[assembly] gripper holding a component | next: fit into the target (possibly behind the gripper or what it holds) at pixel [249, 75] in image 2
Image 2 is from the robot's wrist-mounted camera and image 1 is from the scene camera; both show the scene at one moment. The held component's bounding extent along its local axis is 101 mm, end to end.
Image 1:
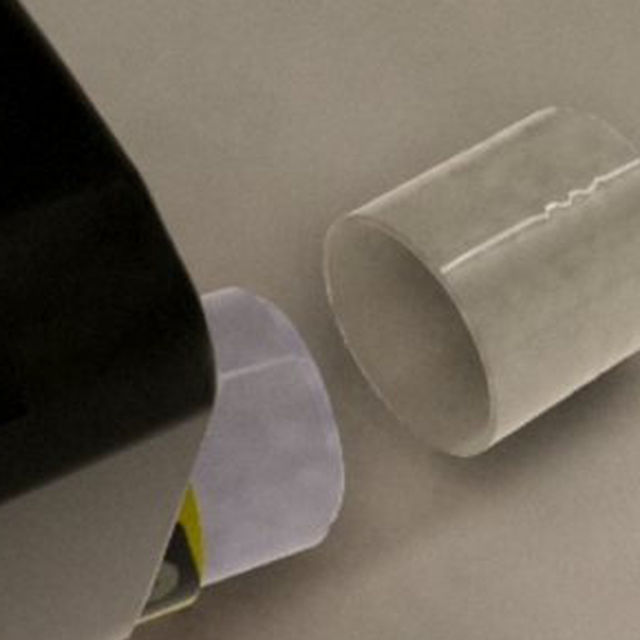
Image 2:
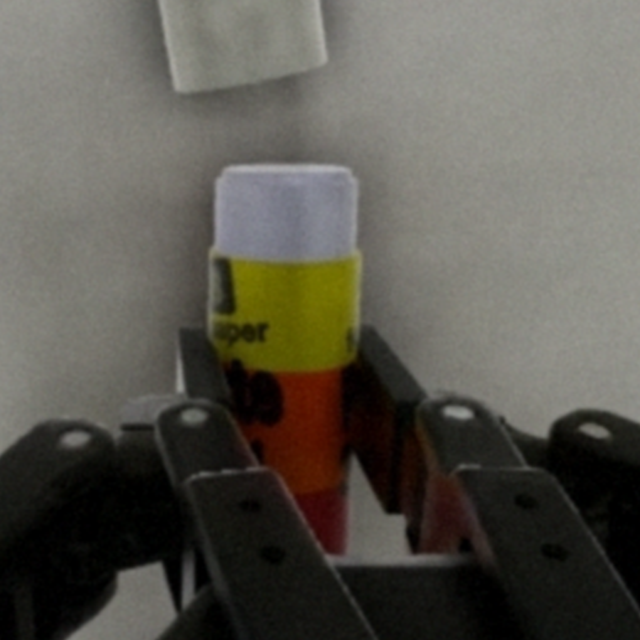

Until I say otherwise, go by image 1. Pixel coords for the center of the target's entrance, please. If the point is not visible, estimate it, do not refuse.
(406, 338)
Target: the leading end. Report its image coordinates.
(289, 411)
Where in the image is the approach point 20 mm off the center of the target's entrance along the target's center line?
(255, 429)
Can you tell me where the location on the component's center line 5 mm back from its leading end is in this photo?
(243, 426)
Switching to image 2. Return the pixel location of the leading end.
(285, 168)
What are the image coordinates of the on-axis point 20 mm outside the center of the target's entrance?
(265, 176)
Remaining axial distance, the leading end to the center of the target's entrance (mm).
18.2 mm
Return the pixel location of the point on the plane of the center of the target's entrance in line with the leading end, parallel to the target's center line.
(271, 73)
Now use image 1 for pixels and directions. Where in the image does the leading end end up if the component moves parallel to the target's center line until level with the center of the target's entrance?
(428, 328)
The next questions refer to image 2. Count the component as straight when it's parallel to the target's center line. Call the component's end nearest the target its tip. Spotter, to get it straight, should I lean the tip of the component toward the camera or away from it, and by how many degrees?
Toward the camera, 7.5°
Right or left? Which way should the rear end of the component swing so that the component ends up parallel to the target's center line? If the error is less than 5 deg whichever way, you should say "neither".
right
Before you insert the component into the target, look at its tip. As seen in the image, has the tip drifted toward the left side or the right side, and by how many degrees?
The right side, 9.7 degrees
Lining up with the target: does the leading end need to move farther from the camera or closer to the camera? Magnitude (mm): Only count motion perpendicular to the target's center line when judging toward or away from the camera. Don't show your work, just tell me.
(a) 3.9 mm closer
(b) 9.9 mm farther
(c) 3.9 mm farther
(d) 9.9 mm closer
c
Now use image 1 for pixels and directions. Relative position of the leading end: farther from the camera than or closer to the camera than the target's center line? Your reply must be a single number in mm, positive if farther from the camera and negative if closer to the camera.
-5.7
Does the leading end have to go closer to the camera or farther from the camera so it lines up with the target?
farther
